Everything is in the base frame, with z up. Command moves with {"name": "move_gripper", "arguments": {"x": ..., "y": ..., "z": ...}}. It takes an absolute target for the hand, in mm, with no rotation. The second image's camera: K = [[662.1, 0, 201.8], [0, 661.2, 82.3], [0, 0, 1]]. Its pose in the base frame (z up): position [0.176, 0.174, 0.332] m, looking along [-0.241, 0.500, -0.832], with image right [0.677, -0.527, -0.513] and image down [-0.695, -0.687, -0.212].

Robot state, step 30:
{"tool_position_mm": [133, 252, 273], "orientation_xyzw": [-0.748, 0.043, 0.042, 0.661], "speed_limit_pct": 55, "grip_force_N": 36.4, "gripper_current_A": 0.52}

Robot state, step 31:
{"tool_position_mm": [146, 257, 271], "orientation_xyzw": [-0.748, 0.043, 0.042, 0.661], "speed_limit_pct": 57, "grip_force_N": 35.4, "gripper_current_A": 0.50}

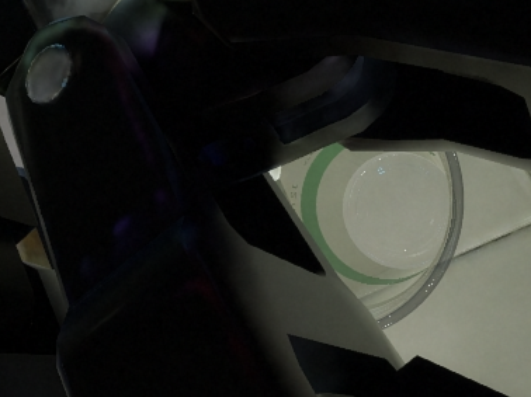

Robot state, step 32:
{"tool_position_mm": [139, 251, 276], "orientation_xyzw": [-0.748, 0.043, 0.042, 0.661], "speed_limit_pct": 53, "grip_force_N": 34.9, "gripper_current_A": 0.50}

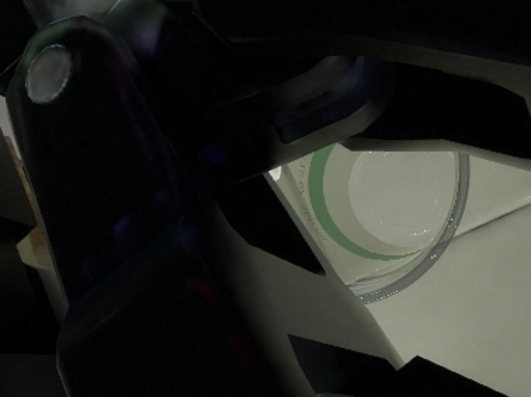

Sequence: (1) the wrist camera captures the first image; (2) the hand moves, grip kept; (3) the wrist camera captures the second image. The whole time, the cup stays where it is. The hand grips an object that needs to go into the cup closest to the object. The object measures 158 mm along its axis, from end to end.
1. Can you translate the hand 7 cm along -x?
{"name": "move_gripper", "arguments": {"x": 69, "y": 251, "z": 276}}
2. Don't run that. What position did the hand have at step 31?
[146, 257, 271]
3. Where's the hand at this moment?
[139, 251, 276]
